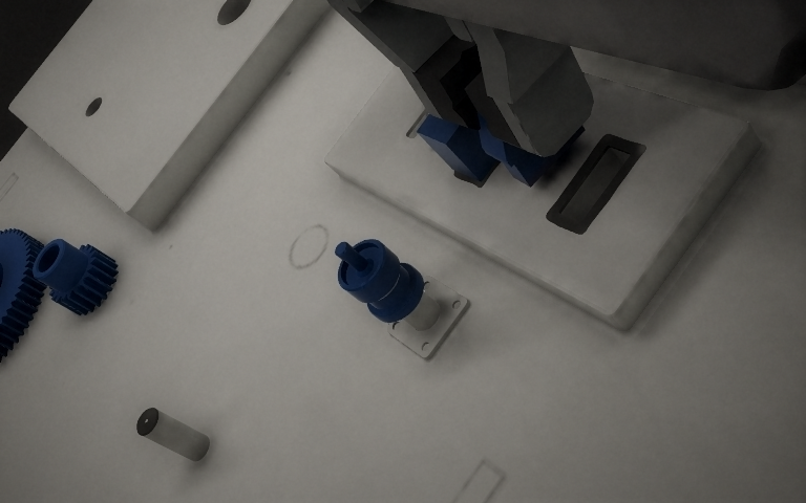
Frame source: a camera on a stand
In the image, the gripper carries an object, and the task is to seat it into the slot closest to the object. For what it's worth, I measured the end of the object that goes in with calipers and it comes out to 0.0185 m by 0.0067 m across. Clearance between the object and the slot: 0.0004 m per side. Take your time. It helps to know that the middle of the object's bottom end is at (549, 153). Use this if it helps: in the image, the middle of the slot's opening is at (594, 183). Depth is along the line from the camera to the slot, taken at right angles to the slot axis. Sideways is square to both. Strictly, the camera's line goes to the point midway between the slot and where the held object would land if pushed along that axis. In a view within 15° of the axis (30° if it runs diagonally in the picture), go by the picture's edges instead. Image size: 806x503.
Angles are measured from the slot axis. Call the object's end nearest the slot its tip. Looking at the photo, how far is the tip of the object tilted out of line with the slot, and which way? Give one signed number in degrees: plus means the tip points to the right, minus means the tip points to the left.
-5°
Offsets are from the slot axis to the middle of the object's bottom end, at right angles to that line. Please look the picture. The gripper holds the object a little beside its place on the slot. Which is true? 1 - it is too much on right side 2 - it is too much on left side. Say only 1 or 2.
2
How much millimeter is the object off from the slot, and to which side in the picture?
3.4 mm to the left
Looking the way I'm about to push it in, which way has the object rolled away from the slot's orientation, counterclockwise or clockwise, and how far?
Clockwise, 5°.
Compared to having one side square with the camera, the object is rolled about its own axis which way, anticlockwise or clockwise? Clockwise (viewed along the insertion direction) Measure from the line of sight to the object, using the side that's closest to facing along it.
Anticlockwise
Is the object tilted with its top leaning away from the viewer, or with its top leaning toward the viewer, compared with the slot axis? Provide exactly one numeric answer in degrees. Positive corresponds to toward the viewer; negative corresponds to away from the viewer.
-2
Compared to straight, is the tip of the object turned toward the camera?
Yes
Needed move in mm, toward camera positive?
13.1 mm
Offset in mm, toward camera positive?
-13.1 mm
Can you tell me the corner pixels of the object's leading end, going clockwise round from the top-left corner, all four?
(567, 121), (585, 129), (530, 187), (513, 177)
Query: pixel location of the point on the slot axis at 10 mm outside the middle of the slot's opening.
(573, 158)
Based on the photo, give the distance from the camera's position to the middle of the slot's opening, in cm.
22.6 cm
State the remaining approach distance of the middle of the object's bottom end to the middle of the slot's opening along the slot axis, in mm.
3.6 mm
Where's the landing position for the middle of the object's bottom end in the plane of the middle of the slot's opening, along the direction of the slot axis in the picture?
(556, 162)
